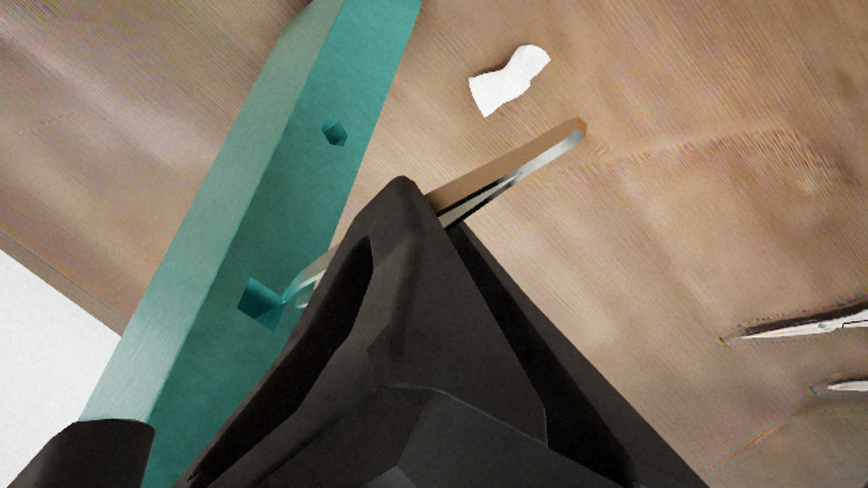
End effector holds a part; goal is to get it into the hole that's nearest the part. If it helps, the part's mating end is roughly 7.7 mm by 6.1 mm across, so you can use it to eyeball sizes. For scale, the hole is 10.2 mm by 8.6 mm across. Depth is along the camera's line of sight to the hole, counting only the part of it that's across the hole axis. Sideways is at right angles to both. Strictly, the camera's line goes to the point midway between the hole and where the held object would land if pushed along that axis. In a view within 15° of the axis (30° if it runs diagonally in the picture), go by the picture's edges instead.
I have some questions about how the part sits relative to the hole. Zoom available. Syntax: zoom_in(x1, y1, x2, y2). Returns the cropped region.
zoom_in(220, 240, 360, 380)
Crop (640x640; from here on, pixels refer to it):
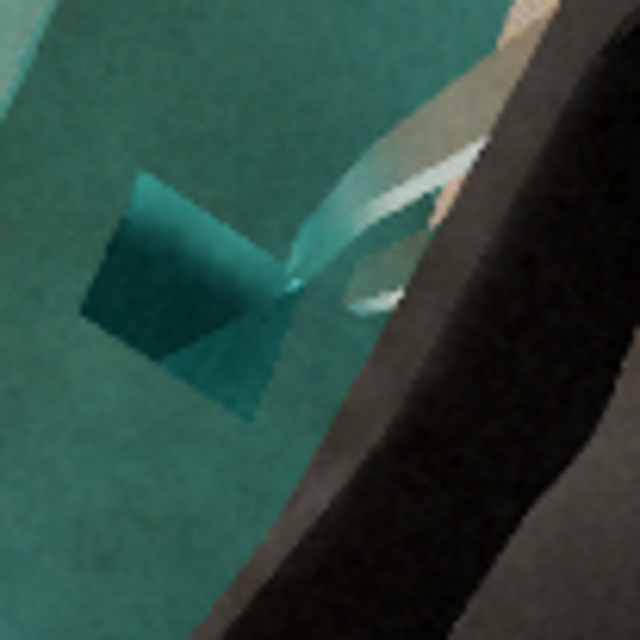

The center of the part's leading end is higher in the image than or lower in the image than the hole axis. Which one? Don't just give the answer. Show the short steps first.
Leading end at (331, 271), hole at (196, 296)
Gap along the axis ≈ 10.1 mm
Pushed straight in, it lands at (212, 334)
Its miss has a component of 41.8 px down in the image
Scale that way ≈ 20.92 px/mm
Offset = 41.8 / 20.92 = 2.0 mm
=> lower

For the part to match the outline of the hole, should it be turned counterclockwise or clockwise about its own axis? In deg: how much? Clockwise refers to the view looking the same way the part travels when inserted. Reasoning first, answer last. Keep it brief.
Across its leading end, its midline runs from (288, 248) to (373, 294)
Matched to the hole, that would run from (289, 245) to (371, 297)
So it's rolled about 4° counterclockwise
=> 4° clockwise

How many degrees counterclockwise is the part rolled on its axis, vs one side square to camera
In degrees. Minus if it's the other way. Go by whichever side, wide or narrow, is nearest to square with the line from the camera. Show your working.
Across its leading end, its midline runs from (288, 248) to (373, 294)
Square to the camera, that would run from (304, 227) to (357, 315)
So it's rolled about 36° counterclockwise
=> 36

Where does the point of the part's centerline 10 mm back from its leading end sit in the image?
(447, 201)

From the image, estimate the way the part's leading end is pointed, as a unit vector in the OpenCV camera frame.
[-0.63, 0.35, 0.69]

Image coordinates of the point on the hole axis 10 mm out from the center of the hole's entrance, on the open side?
(312, 232)
